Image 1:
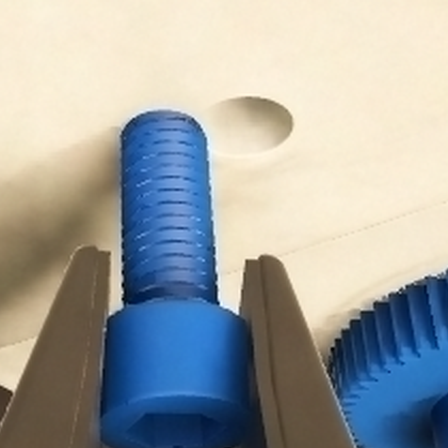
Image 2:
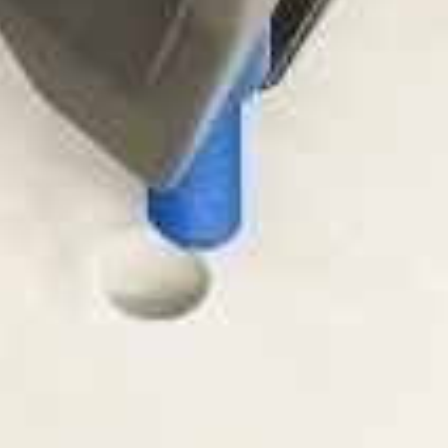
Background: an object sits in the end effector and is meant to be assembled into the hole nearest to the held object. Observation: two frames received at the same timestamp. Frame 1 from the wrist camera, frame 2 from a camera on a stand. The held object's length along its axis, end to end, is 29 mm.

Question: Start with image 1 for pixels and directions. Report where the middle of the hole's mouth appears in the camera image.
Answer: [244, 128]
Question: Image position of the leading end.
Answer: [163, 137]
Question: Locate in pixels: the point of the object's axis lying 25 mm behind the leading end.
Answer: [174, 387]
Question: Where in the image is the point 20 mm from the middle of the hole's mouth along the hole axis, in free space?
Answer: [261, 324]
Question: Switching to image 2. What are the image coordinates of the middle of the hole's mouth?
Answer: [155, 278]
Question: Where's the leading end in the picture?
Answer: [195, 216]
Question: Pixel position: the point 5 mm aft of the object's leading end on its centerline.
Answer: [193, 181]
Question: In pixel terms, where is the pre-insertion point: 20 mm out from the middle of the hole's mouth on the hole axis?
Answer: [137, 122]
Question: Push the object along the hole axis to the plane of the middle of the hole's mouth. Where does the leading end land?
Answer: [195, 218]
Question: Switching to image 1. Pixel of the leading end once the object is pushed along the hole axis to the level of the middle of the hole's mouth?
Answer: [163, 134]
